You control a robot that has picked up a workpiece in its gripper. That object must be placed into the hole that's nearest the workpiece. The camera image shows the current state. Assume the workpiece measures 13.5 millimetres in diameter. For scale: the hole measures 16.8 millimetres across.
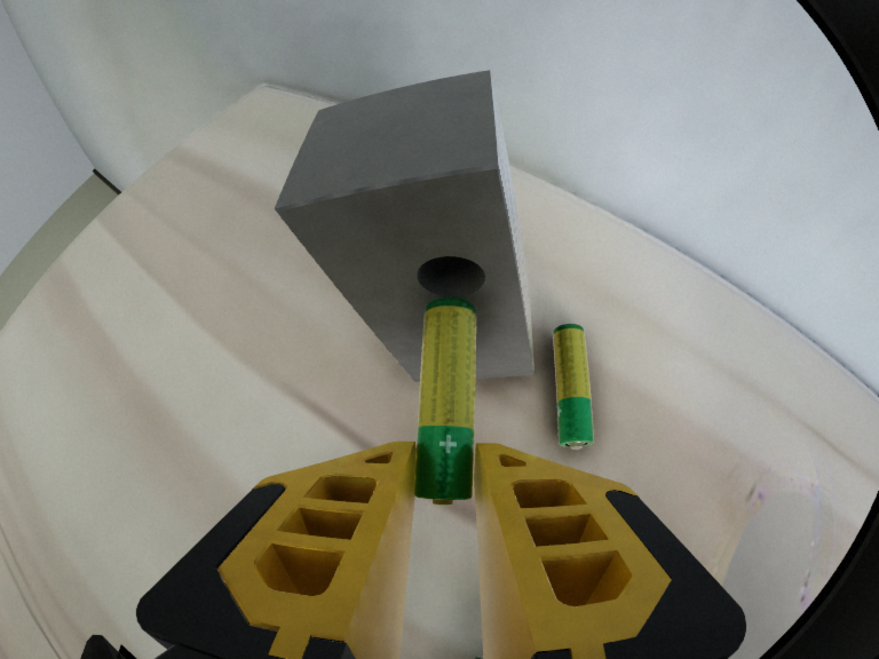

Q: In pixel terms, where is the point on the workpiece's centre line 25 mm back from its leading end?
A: [447, 399]

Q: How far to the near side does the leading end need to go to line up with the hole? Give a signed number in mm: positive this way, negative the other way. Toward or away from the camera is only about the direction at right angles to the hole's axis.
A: 9.4

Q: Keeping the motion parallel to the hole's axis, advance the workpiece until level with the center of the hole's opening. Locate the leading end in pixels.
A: [451, 298]

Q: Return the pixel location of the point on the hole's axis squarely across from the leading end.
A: [450, 285]

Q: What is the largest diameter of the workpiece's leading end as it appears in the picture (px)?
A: 52

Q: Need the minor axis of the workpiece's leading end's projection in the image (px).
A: 21

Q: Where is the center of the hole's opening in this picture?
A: [451, 277]

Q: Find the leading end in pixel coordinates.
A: [450, 305]

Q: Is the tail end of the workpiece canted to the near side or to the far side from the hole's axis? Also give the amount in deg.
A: 7° to the far side

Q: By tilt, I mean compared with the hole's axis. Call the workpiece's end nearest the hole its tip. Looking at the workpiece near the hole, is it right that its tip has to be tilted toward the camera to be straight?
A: No
